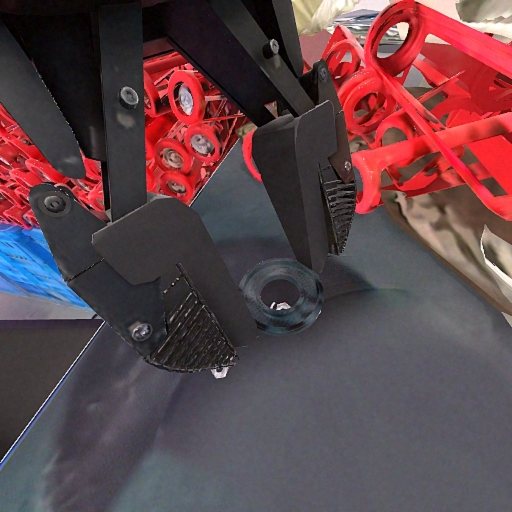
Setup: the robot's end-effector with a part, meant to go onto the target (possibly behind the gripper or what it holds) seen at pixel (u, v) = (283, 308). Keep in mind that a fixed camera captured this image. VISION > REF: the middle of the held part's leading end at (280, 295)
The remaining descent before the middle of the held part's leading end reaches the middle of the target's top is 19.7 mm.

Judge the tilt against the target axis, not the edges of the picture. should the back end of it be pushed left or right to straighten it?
right

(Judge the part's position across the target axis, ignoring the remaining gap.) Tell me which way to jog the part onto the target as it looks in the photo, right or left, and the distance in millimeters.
Right, 2.6 millimeters

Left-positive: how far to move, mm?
-2.6 mm

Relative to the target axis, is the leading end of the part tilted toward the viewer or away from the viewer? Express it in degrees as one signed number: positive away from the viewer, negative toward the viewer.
-1

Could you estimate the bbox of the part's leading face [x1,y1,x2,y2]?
[240, 263, 322, 336]

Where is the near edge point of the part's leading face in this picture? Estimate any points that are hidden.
(277, 336)

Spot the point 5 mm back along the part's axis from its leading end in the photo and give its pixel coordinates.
(279, 291)

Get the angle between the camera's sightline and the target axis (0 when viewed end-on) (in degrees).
26°

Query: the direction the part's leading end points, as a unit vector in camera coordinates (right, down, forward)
[0.14, 0.65, 0.75]

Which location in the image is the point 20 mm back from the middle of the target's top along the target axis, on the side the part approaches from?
(284, 293)

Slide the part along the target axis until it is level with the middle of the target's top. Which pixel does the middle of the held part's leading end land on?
(279, 310)

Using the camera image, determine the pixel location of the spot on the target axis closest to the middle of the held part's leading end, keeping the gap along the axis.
(284, 293)

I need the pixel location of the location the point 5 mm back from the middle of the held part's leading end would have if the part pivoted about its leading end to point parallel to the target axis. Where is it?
(280, 291)
